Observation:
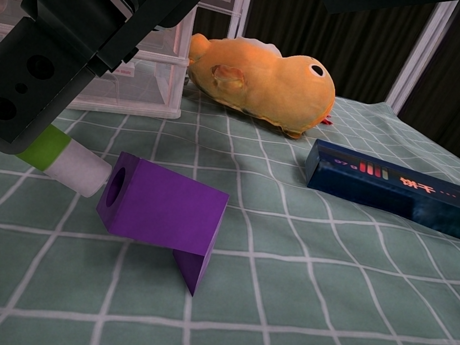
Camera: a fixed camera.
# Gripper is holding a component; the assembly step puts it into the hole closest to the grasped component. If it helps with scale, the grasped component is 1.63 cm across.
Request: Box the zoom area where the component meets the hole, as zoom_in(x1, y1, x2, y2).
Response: zoom_in(0, 80, 160, 240)
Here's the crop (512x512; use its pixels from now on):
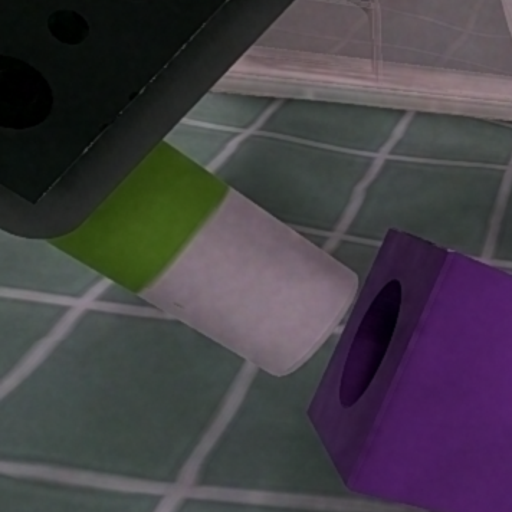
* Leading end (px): x=319, y=325
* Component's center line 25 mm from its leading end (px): x=132, y=206

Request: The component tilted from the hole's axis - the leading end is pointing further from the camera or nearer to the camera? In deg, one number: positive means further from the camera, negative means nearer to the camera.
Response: 3

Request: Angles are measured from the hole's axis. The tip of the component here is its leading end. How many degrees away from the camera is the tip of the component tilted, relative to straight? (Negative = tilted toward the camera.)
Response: 3°
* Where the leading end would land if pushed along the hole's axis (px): x=369, y=342
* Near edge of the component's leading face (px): x=335, y=331
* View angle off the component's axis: 77°
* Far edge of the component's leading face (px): x=305, y=320

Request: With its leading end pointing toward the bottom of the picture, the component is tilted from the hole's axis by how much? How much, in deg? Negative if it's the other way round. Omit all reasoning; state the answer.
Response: 14

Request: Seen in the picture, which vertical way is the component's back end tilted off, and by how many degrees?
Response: Up, 14°
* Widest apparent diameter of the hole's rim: 139 px
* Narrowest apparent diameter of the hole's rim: 35 px

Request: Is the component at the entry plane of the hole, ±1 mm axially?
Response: No
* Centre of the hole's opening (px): x=369, y=342
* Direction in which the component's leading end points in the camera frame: [0.63, 0.57, 0.53]
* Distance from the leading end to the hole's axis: 0.1 mm
